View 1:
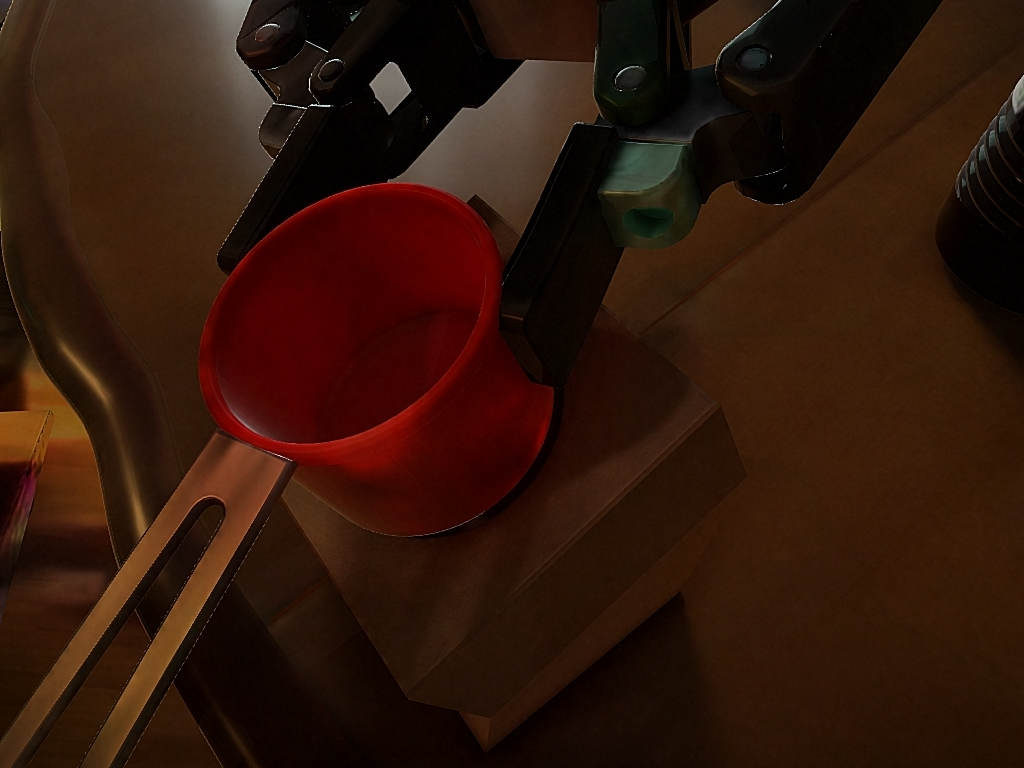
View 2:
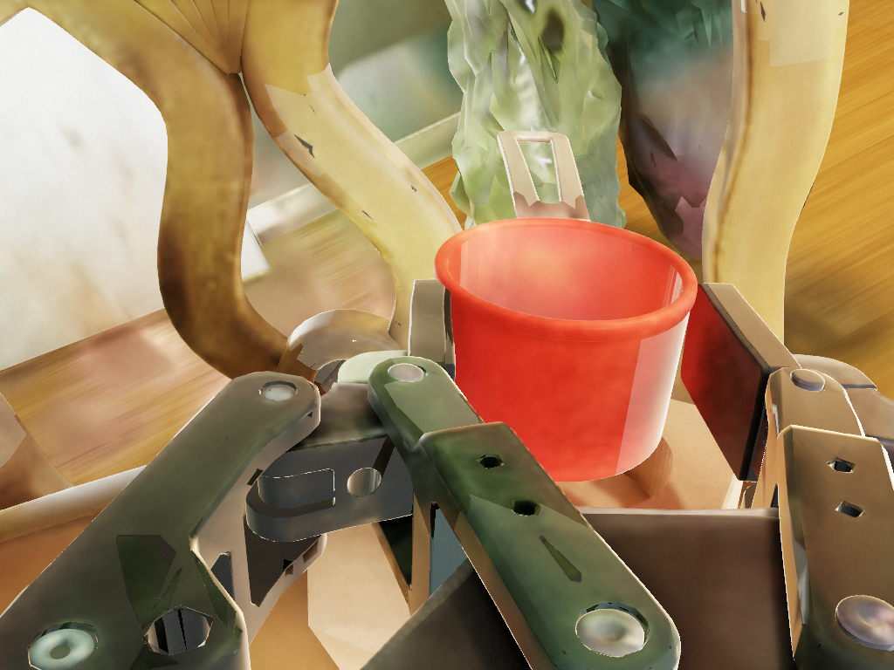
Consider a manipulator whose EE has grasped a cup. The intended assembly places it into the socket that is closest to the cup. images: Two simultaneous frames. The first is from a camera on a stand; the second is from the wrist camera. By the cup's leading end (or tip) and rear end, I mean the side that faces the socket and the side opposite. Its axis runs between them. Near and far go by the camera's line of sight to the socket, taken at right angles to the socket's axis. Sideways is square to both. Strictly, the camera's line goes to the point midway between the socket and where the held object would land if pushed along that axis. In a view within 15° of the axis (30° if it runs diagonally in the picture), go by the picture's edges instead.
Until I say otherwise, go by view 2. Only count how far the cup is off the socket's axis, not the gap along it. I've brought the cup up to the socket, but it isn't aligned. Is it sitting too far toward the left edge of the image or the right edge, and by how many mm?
The left edge, 2.4 mm
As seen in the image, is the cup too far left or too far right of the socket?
Too far left
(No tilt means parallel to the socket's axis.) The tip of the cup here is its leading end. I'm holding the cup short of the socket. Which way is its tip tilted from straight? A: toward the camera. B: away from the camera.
B
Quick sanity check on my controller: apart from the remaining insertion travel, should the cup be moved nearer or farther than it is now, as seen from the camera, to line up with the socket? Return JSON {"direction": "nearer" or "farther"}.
{"direction": "nearer"}
